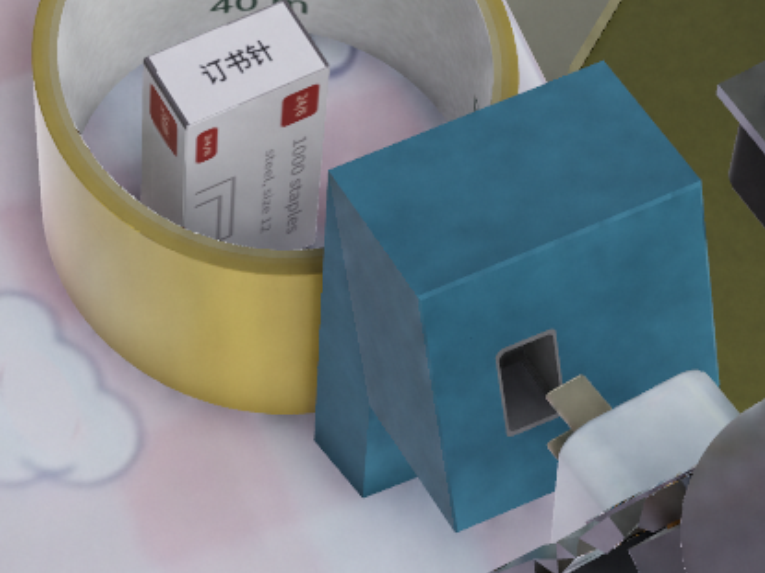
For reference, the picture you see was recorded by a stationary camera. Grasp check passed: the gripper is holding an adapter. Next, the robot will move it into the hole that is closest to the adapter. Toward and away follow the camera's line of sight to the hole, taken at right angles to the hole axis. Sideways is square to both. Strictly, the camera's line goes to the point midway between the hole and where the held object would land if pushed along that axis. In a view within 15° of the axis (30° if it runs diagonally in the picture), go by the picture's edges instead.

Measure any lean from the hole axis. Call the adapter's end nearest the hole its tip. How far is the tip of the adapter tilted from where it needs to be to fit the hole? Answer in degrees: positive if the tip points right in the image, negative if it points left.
-2°

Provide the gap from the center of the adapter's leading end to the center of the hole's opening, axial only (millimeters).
12 mm

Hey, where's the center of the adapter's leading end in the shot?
(562, 408)

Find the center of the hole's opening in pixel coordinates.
(530, 383)

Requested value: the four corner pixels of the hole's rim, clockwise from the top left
(498, 355), (552, 332), (562, 410), (509, 433)

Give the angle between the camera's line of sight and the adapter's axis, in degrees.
64°

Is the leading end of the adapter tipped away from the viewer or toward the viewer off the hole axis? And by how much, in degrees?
toward, 14°

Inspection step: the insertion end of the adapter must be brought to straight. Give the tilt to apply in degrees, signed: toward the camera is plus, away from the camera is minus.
-14°

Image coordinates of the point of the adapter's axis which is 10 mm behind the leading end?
(600, 455)

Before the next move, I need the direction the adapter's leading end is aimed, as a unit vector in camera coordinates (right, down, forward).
[-0.53, -0.69, 0.50]

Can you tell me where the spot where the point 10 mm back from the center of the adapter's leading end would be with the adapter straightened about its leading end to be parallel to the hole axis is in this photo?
(592, 449)

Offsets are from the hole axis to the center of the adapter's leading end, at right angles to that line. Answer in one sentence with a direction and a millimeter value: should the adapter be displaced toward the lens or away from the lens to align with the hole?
It should be displaced 5 mm away from the lens.

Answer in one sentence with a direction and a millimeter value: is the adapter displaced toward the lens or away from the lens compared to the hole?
It is displaced 5 mm toward the lens.

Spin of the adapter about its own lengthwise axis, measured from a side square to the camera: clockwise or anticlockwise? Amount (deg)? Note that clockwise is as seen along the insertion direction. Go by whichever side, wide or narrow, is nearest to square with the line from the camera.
clockwise, 20°

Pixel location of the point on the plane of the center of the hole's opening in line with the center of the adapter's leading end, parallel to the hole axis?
(526, 358)
